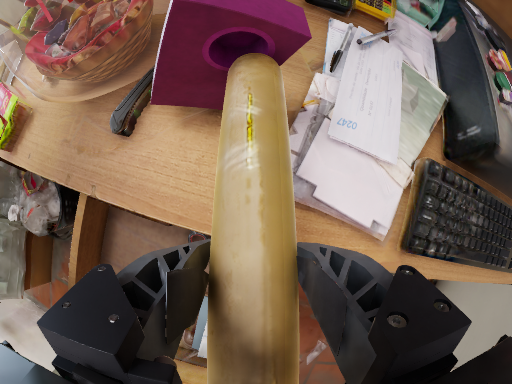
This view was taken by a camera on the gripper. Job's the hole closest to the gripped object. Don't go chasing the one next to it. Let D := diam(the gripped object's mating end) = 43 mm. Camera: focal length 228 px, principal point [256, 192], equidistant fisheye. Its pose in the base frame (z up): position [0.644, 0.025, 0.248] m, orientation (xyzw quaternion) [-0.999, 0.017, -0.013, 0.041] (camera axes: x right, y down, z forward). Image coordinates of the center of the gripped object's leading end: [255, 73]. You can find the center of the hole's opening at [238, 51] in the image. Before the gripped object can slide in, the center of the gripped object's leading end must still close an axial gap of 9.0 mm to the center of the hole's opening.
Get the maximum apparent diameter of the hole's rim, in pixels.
61 px
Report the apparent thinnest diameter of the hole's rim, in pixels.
37 px
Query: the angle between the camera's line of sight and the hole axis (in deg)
50.0 degrees
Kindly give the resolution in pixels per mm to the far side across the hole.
0.8
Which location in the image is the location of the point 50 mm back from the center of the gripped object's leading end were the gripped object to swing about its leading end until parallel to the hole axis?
[260, 130]
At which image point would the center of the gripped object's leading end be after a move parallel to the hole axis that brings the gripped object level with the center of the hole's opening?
[254, 64]
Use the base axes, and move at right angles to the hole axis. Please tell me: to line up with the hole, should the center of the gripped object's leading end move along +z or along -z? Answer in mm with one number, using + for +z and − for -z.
19
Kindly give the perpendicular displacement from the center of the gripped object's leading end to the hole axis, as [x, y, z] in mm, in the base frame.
[-11.8, -0.5, 18.8]
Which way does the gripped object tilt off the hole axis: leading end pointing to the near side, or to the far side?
Far side
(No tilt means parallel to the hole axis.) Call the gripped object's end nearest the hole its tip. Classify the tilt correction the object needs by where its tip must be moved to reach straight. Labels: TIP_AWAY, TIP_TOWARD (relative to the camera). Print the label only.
TIP_TOWARD
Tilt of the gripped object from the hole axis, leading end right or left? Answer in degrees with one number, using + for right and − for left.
4.3
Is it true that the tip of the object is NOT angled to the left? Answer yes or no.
yes
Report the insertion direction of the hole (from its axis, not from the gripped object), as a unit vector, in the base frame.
[-0.05, 1.00, 0.00]
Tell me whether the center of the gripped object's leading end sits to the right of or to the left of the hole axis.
Right
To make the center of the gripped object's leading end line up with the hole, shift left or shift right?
Left
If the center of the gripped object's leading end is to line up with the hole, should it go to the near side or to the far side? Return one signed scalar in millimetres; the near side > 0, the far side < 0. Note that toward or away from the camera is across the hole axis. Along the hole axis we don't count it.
19
